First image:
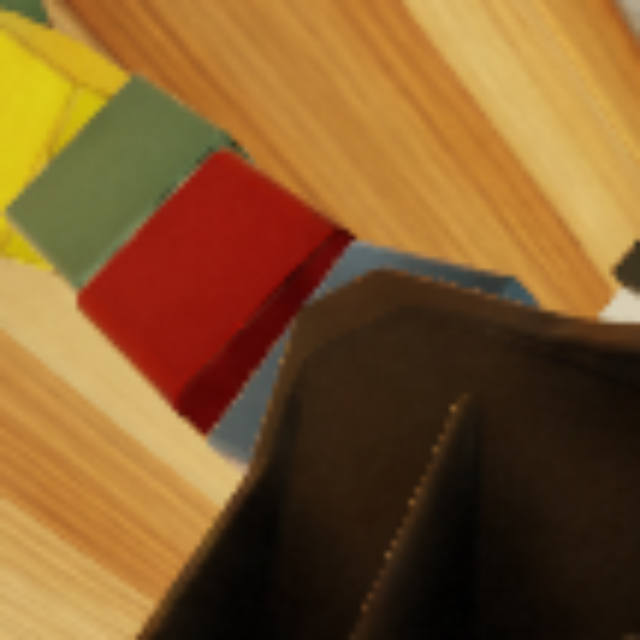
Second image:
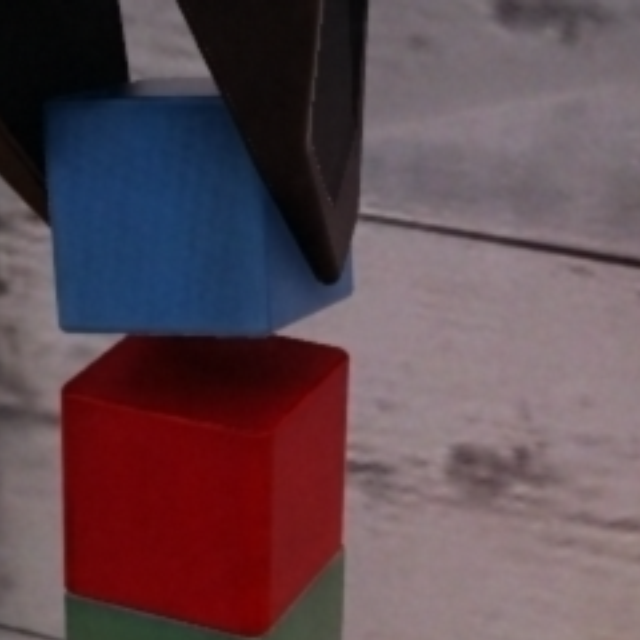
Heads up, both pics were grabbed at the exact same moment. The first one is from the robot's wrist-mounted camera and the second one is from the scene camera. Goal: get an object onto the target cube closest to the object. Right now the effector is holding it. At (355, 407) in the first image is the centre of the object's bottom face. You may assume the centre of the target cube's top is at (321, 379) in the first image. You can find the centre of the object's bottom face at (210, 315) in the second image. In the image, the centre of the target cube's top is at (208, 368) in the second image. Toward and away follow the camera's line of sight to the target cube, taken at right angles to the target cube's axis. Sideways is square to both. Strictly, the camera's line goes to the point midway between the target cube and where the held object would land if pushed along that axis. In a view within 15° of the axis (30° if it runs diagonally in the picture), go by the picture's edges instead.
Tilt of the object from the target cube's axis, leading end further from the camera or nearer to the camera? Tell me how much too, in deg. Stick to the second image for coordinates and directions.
14 degrees nearer
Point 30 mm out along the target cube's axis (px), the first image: (467, 503)
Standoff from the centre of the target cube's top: 7.4 mm
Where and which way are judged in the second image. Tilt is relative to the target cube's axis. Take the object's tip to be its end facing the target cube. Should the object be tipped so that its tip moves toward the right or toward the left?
Its tip should move toward the left.
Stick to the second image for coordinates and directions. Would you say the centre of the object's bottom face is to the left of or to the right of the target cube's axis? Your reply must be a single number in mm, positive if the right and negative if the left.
0.2
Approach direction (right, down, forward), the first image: [-0.53, -0.37, 0.76]
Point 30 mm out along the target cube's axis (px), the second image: (210, 146)
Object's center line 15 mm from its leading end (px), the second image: (202, 198)
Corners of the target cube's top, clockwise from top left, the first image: (342, 218), (460, 356), (301, 525), (163, 404)
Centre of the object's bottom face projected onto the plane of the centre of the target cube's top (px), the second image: (209, 368)
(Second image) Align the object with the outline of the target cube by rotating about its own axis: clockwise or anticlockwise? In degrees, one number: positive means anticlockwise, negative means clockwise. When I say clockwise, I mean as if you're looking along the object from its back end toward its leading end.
-1
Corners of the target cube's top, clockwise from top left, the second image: (50, 390), (155, 307), (358, 347), (266, 436)
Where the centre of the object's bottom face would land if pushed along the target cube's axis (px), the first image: (322, 379)
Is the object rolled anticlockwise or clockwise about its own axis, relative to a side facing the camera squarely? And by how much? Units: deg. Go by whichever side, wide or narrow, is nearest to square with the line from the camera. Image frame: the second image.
25 degrees clockwise
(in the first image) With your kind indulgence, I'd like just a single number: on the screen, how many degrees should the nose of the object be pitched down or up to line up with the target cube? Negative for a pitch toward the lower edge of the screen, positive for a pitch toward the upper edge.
+11°
